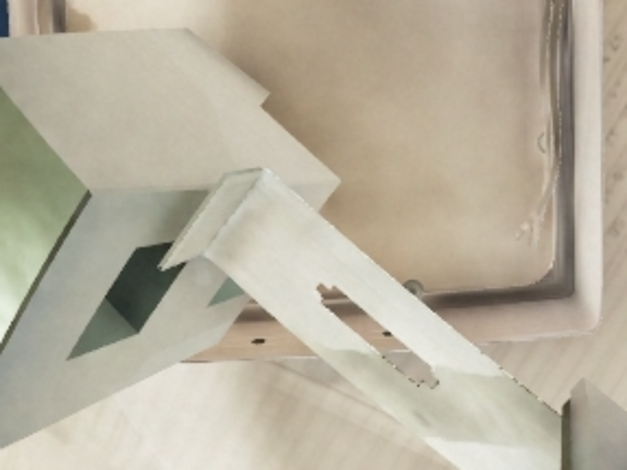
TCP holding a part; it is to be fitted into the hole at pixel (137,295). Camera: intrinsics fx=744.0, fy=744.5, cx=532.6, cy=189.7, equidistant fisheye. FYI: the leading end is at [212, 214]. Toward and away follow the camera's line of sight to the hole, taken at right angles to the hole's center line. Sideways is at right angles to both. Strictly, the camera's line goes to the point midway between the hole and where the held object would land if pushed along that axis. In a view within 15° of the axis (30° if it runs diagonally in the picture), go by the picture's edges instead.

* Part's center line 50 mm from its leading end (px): [450, 419]
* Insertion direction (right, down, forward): [-0.76, -0.65, 0.02]
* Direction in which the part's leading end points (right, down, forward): [-0.76, -0.65, -0.06]
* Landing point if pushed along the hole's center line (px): [203, 206]
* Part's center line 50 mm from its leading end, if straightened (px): [449, 426]
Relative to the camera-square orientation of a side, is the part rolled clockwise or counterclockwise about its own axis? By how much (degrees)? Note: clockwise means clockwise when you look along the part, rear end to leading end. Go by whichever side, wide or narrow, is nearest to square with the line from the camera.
Counterclockwise, 21.1 degrees
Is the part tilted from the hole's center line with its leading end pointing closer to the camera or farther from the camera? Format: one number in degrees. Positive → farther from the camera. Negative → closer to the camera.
-4.5
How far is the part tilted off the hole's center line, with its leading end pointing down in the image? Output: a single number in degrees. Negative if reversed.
1.6
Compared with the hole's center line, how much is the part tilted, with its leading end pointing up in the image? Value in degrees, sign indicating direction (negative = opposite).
-1.6
